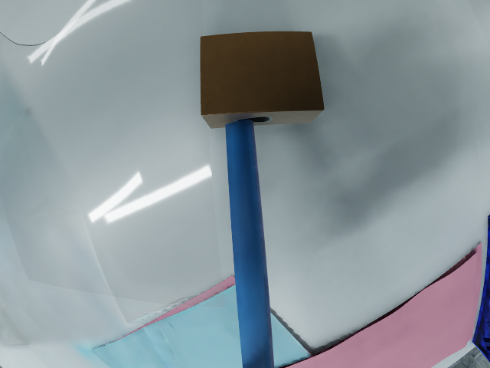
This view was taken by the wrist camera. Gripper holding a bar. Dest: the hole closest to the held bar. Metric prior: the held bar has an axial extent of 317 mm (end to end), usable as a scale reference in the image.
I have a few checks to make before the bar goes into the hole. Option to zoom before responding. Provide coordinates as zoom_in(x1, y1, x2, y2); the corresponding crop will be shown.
zoom_in(190, 90, 310, 210)
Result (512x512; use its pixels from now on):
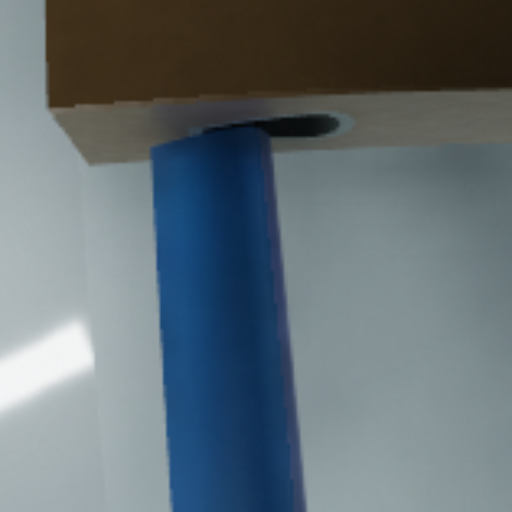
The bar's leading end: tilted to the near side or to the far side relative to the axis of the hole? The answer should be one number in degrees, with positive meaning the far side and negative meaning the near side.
15
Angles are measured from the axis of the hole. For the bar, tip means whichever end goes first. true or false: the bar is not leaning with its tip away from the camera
false
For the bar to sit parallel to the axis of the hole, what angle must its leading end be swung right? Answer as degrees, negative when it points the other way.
1
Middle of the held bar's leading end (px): (211, 147)
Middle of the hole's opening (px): (271, 128)
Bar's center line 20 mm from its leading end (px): (224, 318)
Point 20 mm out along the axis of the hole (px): (283, 308)
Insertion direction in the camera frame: [-0.06, -1.00, 0.00]
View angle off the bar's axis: 61°
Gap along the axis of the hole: 2 mm
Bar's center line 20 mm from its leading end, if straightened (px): (222, 329)
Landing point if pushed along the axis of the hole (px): (210, 130)
